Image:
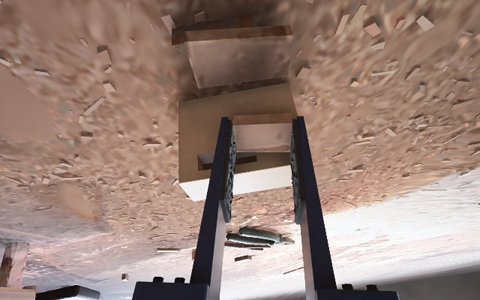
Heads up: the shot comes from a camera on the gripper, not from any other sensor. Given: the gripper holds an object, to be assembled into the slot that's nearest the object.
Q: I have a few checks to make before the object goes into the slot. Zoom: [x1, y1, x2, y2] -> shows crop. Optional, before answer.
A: [130, 70, 350, 290]
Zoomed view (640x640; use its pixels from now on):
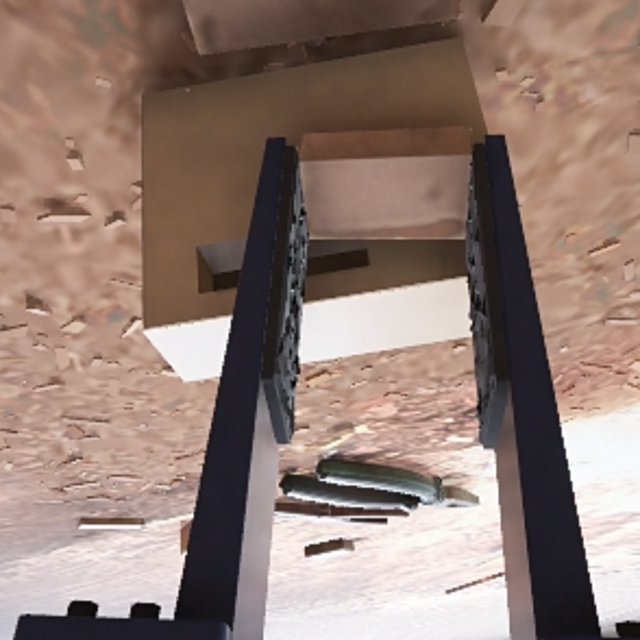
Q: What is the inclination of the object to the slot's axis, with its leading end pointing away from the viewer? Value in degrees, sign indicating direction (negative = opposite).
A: -13
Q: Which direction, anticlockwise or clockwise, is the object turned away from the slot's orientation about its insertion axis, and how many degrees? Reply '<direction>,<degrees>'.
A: clockwise,10
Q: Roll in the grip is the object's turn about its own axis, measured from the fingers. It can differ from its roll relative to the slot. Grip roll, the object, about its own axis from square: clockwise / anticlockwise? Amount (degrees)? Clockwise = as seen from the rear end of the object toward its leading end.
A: Clockwise, 2°
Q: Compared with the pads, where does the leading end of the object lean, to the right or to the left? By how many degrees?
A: Right, 4°
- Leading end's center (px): (387, 227)
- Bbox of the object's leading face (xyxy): [309, 211, 466, 243]
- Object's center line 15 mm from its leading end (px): (381, 176)
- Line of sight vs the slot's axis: 30°
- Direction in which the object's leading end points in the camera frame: [0.14, 0.67, 0.73]
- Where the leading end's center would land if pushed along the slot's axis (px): (388, 240)
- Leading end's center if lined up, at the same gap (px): (276, 243)
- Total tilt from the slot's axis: 13°
